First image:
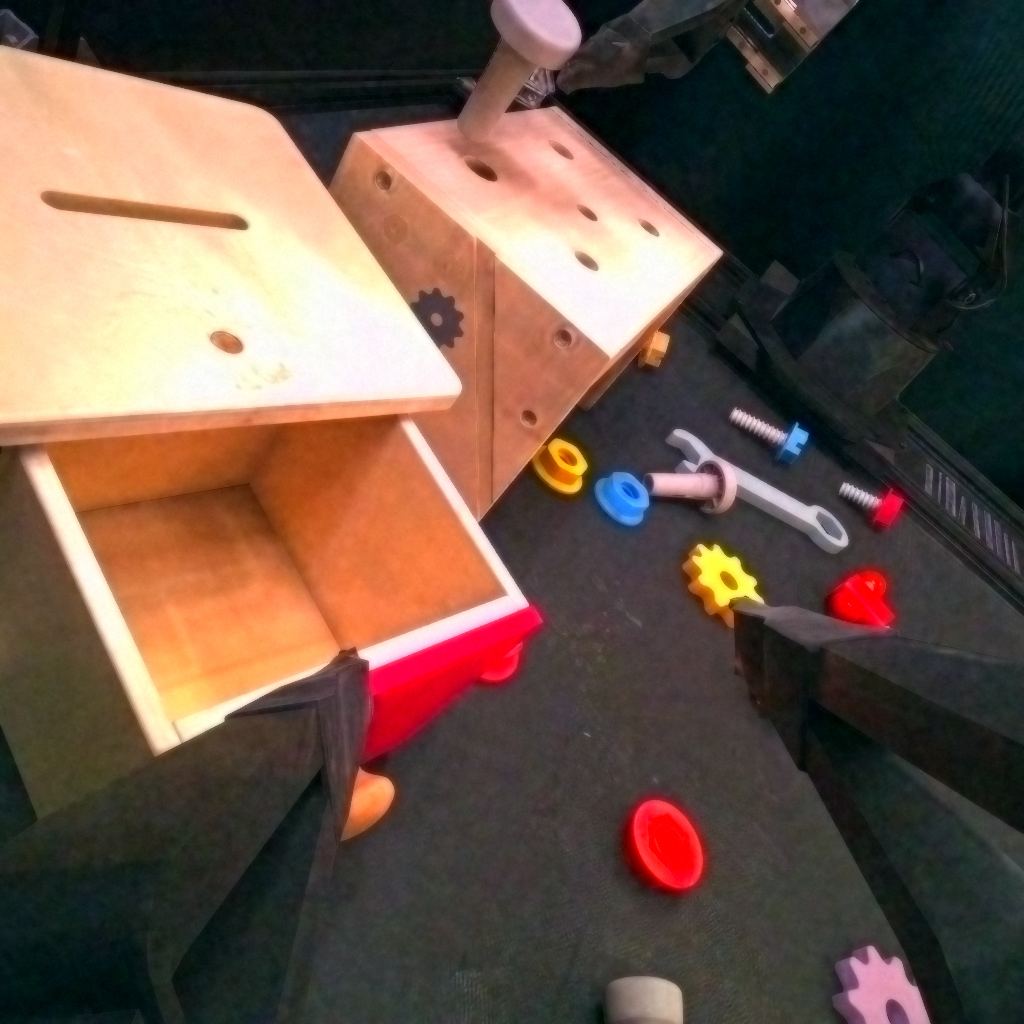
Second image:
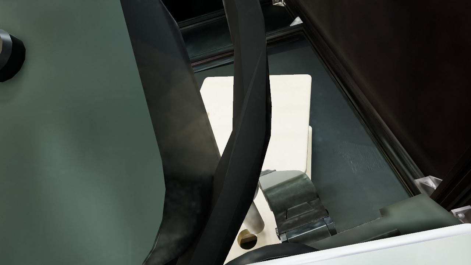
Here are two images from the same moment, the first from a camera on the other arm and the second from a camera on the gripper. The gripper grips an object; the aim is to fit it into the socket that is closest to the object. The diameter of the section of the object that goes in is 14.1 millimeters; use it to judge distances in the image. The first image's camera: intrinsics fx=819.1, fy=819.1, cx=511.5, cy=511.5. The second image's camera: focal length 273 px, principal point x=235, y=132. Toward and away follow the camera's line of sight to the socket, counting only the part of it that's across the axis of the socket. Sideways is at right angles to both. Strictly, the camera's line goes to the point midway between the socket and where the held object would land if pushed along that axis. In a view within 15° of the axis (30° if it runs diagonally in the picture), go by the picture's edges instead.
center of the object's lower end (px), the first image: x=471, y=129
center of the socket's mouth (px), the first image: x=480, y=168
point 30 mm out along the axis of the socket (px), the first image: x=518, y=104
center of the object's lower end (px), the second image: x=256, y=226
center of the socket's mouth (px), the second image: x=247, y=239
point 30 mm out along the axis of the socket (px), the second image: x=240, y=225
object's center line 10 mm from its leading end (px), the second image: x=252, y=219
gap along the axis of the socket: 11.0 mm
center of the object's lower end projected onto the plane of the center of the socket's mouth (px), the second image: x=258, y=231
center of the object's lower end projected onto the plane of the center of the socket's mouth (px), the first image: x=458, y=153

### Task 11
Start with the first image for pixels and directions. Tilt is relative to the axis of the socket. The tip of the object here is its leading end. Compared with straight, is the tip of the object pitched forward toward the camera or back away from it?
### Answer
The tip is pitched back away from the camera.

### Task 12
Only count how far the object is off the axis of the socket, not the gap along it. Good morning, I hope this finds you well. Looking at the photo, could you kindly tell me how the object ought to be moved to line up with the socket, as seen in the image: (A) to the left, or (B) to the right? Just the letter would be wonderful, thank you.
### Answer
B

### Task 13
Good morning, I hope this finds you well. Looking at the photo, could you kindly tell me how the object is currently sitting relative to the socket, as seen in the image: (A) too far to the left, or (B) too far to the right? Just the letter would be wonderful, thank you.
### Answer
A

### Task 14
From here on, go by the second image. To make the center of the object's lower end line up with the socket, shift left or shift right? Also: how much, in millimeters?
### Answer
10.9 mm left

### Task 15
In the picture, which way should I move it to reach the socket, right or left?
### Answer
left
